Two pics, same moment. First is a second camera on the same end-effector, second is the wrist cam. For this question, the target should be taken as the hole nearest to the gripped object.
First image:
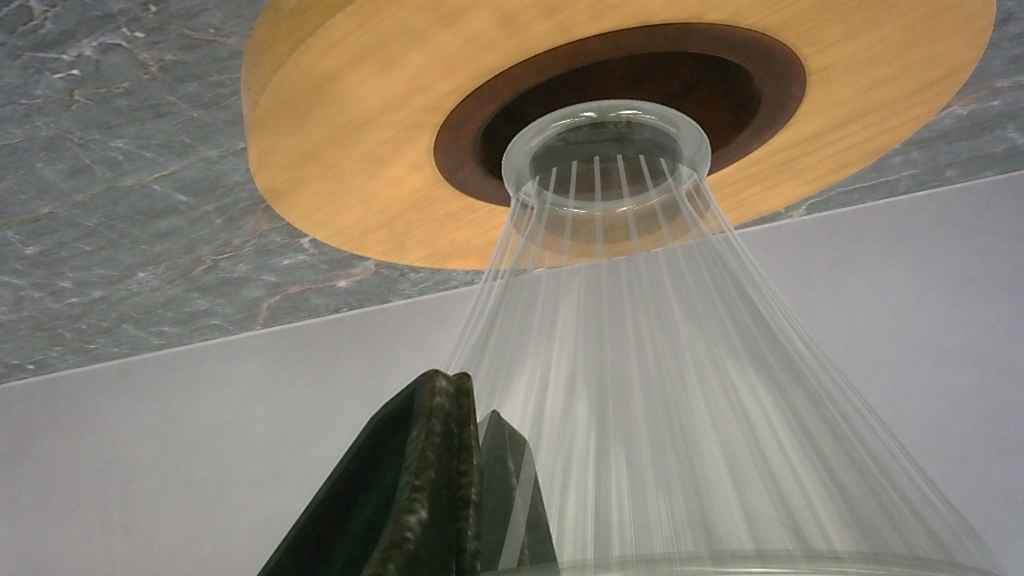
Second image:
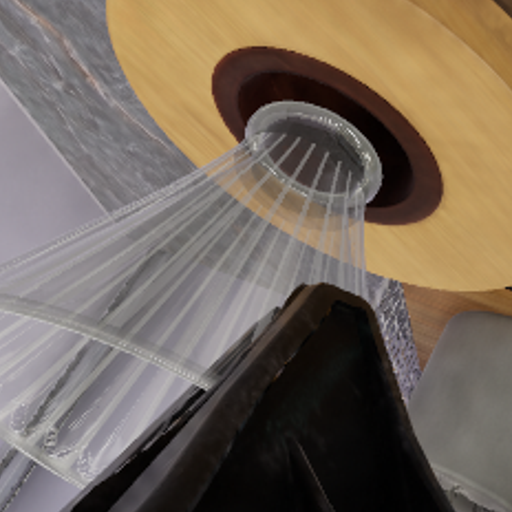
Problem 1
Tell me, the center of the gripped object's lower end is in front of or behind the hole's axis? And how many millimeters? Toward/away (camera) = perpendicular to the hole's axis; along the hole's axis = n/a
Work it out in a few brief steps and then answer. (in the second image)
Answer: The second image: leading end at [315, 153], hole at [323, 144]
The first image: leading end at [605, 157], hole at [619, 130]
Let g be the gap along the axis, d the offset away from the second image's camera, and s the offset to the right in the second image
s ≈ -0.5 mm
In the second image it looks 2.7 mm out along the axis: 0.88 g + 0.48 d = 2.7
In the first image it looks -3.2 mm across the axis (right is positive): 0.81 d + 0.59 s = -3.2
Solving: g = 5.0 mm, d = -3.6 mm
Answer: In front, 3.6 mm
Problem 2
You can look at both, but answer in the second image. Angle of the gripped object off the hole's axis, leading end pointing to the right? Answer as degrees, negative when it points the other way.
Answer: -3
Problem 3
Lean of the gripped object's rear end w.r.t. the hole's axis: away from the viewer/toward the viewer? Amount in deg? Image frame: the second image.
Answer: Toward, 9°
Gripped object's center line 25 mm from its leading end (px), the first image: [617, 295]
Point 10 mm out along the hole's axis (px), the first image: [631, 184]
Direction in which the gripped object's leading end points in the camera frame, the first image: [-0.04, -0.89, 0.46]
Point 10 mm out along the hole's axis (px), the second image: [303, 176]
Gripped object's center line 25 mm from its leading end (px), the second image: [271, 235]
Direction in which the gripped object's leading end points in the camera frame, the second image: [0.36, -0.76, 0.54]
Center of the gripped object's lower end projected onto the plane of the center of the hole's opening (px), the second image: [325, 137]
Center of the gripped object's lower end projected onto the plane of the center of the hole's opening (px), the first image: [599, 130]
